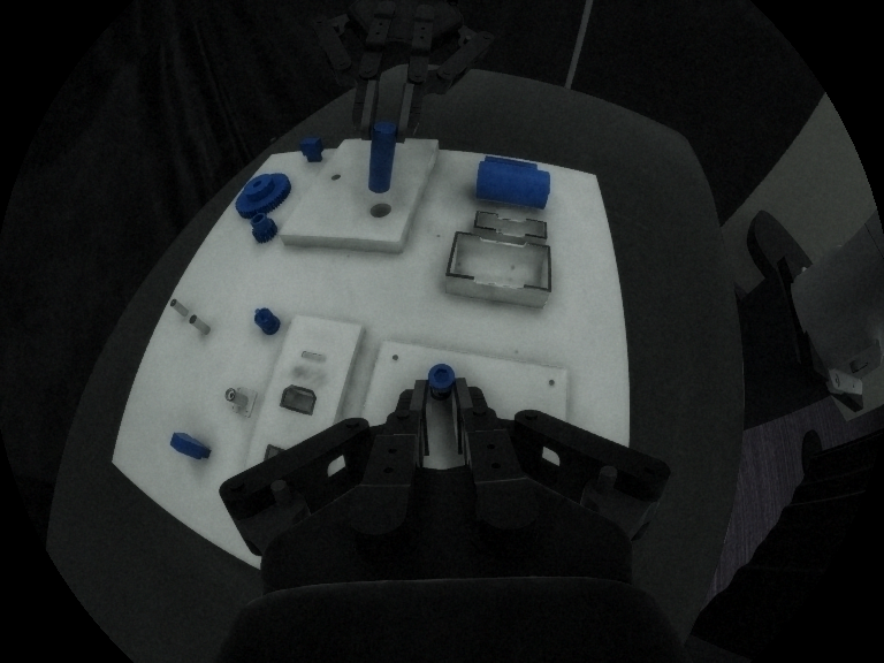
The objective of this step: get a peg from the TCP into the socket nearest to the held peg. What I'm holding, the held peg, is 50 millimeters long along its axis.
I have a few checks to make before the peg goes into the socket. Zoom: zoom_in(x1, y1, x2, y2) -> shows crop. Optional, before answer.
zoom_in(290, 100, 440, 250)
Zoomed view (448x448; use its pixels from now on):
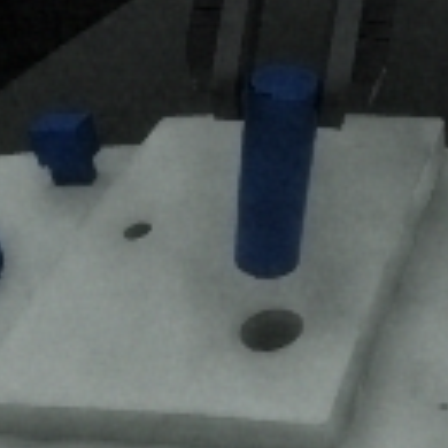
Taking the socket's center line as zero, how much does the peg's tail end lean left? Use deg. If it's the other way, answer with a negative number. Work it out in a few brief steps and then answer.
Leading end at [266, 259]
50 mm back along its center line: [284, 81]
If it were straight, that would be at [231, 81]
The difference has a component of 51.2 px right
At about 4.83 px/mm, that's 51.2 / 4.83 = 10.6 mm
Its tail end leans asin(10.6 / 50) = 12° that way, so its leading end points left
Answer: -12
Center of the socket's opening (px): [271, 329]
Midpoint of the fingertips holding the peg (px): [283, 81]
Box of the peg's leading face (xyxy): [234, 240, 299, 280]
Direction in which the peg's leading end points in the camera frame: [-0.20, 0.43, 0.88]
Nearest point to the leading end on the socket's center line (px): [256, 261]
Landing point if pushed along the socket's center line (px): [280, 327]
